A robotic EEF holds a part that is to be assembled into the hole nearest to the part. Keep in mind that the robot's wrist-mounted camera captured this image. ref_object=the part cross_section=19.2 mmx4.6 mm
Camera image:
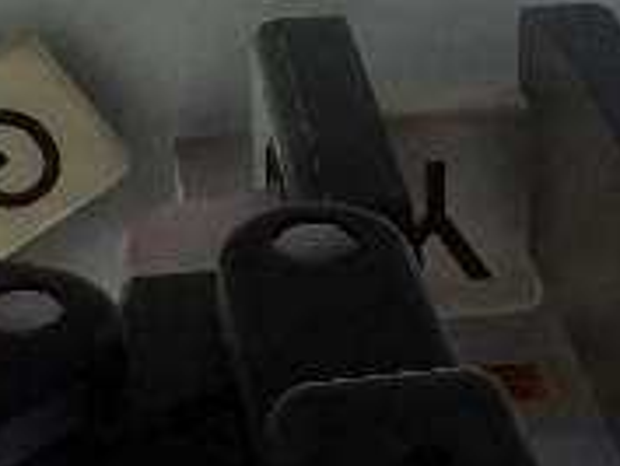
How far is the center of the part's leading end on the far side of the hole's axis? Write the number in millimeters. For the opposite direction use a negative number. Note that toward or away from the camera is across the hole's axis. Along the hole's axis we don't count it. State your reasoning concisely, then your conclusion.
Leading end at (425,309), hole at (422,388)
Gap along the axis ≈ 6.0 mm
Pushed straight in, it lands at (426,372)
Its miss has a component of 16.1 px farther from the camera
Scale that way ≈ 6.06 px/mm
Offset = 16.1 / 6.06 = 2.7 mm
Answer: 2.7

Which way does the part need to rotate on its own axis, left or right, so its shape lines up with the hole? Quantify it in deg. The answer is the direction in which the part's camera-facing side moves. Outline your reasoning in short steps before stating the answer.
Across its leading end, its midline runs from (312,317) to (537,301)
Matched to the hole, that would run from (312,315) to (537,303)
So it's rolled about 1° right
Answer: 1 degree left

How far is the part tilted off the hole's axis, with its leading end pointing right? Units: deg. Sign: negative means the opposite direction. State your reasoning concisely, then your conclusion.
Leading end at (425,309)
10 mm back along its center line: (426,203)
If it were straight, that would be at (423,202)
The difference has a component of 2.7 px right
At about 12.17 px/mm, that's 2.7 / 12.17 = 0.2 mm
Its tail end leans asin(0.2 / 10) = 1° that way, so its leading end points left
Answer: -1

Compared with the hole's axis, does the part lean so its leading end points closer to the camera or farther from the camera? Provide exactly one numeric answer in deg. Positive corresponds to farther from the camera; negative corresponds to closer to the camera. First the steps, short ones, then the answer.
If it were straight, the part would be seen about 61° from end-on
It's seen about 60° from end-on
Its tail end leans 61 - 60 = 1° closer to the camera, so its leading end points farther from the camera
Answer: 1
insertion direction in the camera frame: [0.06, 0.94, 0.33]
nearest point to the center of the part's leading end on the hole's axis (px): (421,324)
